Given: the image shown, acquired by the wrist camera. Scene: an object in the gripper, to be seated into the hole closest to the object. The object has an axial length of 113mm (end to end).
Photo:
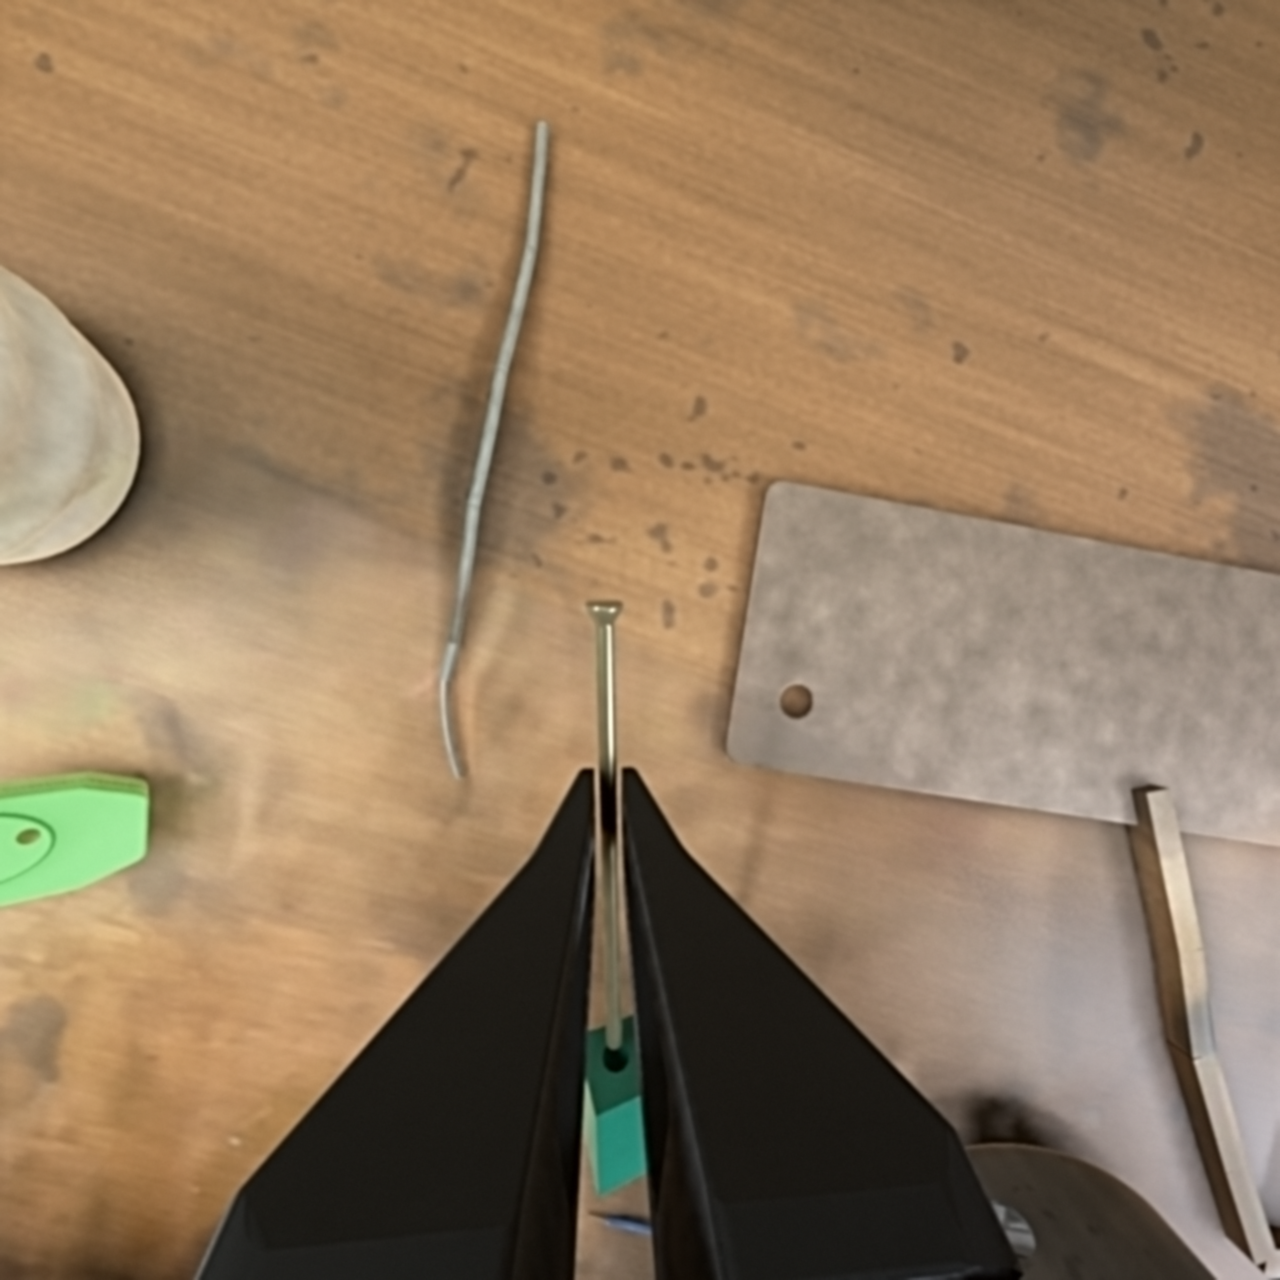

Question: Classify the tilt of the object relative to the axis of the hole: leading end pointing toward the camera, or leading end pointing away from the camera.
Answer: toward
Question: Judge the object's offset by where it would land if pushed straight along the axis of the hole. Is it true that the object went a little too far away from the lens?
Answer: Yes
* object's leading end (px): [614, 1042]
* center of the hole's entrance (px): [615, 1056]
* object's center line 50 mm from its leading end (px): [610, 874]
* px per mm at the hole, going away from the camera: 4.4
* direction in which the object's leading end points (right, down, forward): [0.01, 0.97, 0.23]
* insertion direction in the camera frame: [0.00, 0.96, 0.28]
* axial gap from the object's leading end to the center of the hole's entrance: 2 mm
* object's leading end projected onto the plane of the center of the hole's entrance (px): [614, 1049]
